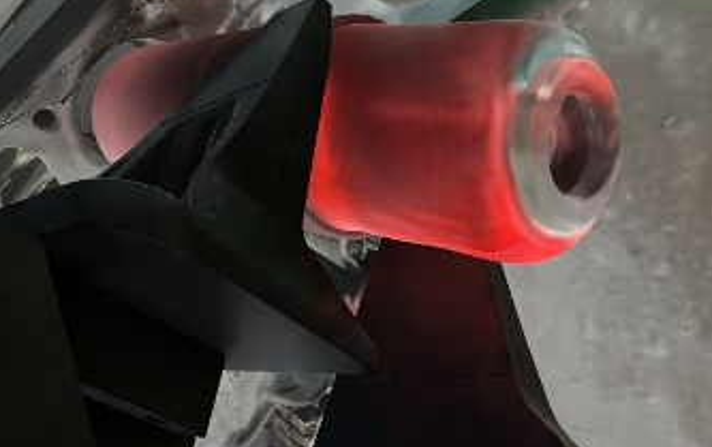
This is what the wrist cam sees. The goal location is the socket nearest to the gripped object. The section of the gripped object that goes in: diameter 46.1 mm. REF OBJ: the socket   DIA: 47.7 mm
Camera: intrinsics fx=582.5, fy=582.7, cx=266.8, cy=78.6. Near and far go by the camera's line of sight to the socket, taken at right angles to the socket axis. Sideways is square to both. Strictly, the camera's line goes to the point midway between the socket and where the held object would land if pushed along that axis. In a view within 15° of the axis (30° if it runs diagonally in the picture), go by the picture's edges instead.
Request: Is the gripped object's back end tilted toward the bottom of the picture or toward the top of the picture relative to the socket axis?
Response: Up

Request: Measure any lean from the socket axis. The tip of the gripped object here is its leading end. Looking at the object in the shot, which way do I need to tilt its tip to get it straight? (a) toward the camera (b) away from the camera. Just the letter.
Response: b

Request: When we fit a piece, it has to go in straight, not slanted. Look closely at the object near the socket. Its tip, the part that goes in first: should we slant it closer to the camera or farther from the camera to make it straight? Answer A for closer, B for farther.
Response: B
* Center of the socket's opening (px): (148, 107)
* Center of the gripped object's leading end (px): (158, 112)
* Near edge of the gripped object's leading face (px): (99, 82)
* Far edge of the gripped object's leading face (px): (210, 139)
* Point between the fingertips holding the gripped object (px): (370, 78)
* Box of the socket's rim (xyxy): [80, 40, 208, 173]
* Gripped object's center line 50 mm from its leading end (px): (239, 117)
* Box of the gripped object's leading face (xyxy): [92, 44, 216, 180]
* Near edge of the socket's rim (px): (87, 76)
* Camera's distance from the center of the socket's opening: 21.1 cm
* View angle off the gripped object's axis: 26°
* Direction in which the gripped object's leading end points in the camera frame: [-0.59, 0.02, 0.80]
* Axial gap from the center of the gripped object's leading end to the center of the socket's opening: 9 mm
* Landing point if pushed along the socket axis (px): (149, 108)
